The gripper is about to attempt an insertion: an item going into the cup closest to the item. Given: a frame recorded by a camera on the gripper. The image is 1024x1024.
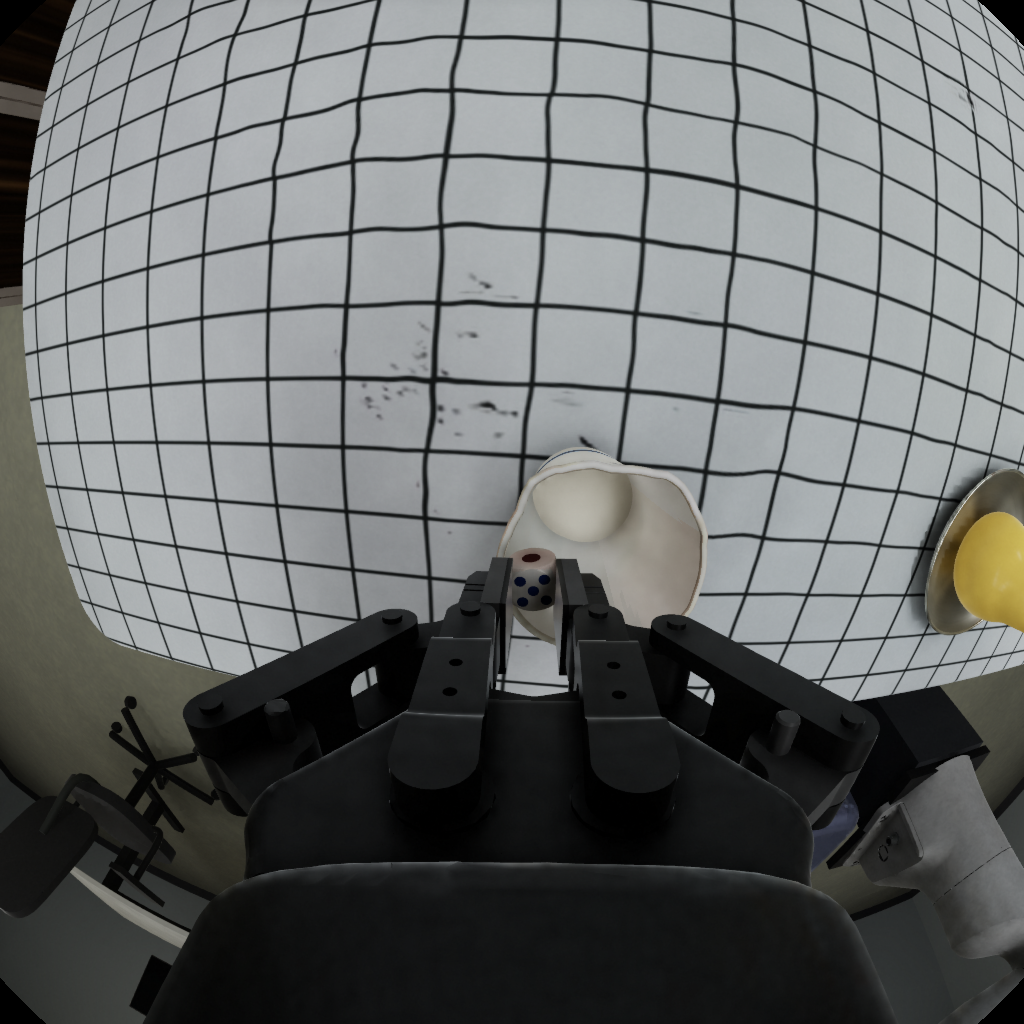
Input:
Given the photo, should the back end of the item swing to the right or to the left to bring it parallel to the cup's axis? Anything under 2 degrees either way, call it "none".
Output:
none

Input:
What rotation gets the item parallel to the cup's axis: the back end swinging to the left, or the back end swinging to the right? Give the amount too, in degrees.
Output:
0 degrees
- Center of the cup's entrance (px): (608, 563)
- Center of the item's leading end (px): (533, 567)
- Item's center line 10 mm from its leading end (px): (533, 581)
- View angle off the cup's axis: 30 degrees
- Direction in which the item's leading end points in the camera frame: [0.05, -0.37, 0.93]
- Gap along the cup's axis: 1.0 mm
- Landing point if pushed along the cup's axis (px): (533, 566)
